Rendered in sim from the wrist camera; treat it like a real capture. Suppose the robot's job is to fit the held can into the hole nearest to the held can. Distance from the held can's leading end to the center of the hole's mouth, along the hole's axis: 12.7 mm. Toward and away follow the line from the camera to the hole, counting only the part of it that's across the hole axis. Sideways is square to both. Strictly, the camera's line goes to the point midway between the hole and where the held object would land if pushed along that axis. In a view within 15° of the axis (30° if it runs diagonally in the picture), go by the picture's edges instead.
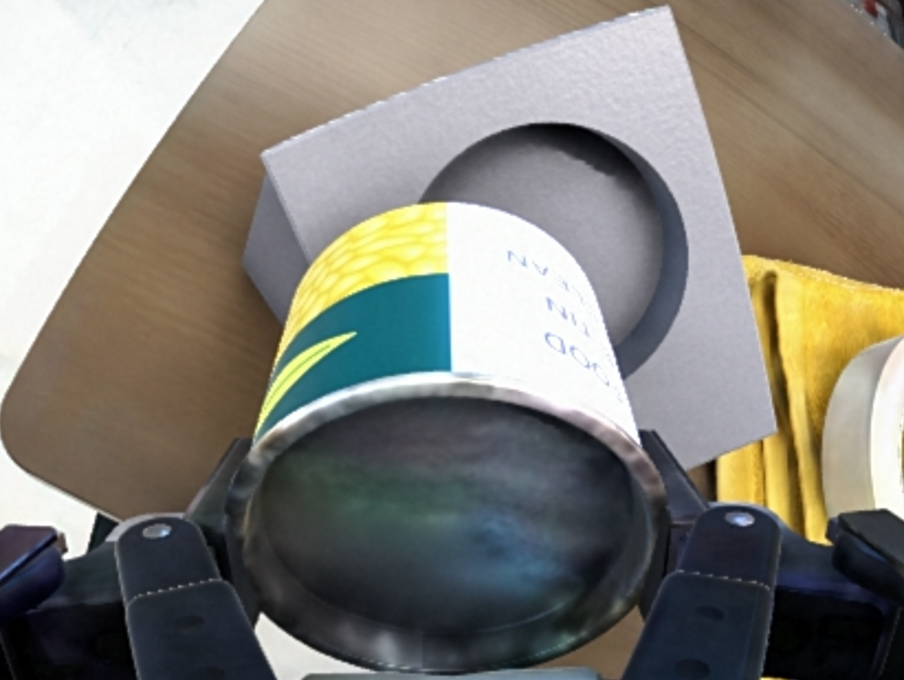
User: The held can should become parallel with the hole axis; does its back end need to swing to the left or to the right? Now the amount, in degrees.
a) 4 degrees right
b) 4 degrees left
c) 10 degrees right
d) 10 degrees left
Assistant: c
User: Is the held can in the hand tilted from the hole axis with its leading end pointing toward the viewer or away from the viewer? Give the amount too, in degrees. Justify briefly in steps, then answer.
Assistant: Leading end at (444, 346)
50 mm back along its center line: (446, 531)
If it were straight, that would be at (473, 462)
The difference has a component of 56.6 px away from the viewer
At about 5.93 px/mm, that's 56.6 / 5.93 = 9.5 mm
Its back end leans asin(9.5 / 50) = 11° that way, so its leading end points toward the viewer
Final answer: Toward, 11 degrees
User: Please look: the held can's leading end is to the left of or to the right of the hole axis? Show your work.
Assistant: Leading end at (444, 346), hole at (550, 270)
Gap along the axis ≈ 12.7 mm
Pushed straight in, it lands at (439, 327)
Its miss has a component of 124.1 px to the left
Scale that way ≈ 4.65 px/mm
Offset = 124.1 / 4.65 = 26.7 mm
Final answer: Left
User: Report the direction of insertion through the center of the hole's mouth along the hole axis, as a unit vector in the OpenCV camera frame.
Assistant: [-0.08, -0.41, 0.91]
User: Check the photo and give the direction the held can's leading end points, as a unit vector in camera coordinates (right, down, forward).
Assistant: [0.00, -0.63, 0.78]
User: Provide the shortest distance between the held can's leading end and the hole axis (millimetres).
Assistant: 26.7 mm
